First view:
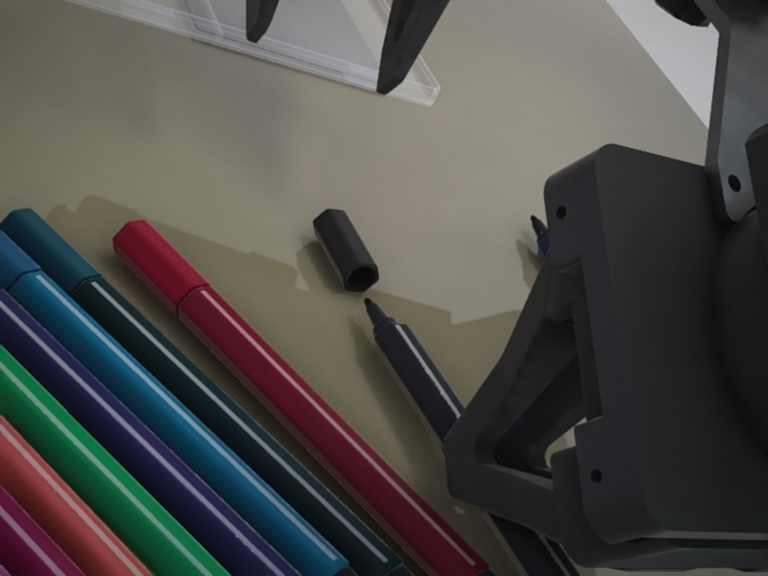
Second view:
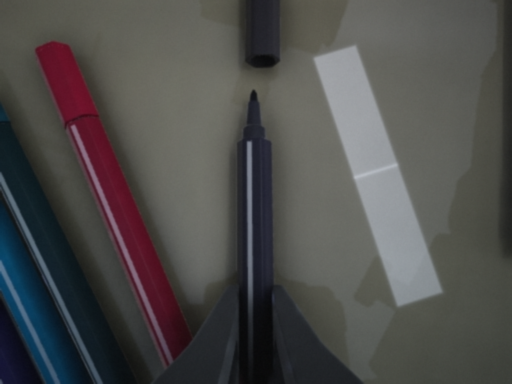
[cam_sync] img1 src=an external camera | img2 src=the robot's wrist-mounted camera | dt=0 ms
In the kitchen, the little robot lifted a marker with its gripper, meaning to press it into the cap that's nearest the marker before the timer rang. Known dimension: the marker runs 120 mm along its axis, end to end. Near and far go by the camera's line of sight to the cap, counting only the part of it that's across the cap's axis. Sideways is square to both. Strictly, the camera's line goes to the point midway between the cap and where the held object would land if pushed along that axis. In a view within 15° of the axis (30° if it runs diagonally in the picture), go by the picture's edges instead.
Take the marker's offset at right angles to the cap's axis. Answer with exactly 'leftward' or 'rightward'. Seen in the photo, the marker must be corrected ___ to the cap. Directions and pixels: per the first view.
rightward
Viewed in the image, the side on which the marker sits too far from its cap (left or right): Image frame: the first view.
Left
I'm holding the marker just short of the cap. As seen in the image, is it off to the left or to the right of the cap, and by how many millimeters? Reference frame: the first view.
To the left, 1.8 mm
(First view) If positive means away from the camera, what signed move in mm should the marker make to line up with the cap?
+2.3 mm
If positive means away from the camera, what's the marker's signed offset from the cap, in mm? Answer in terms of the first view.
-2.3 mm
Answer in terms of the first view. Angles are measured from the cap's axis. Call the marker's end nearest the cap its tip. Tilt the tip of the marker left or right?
Right
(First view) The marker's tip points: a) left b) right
a
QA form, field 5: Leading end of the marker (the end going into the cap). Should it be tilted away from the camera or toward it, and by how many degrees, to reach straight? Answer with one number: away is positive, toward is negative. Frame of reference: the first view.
-2°
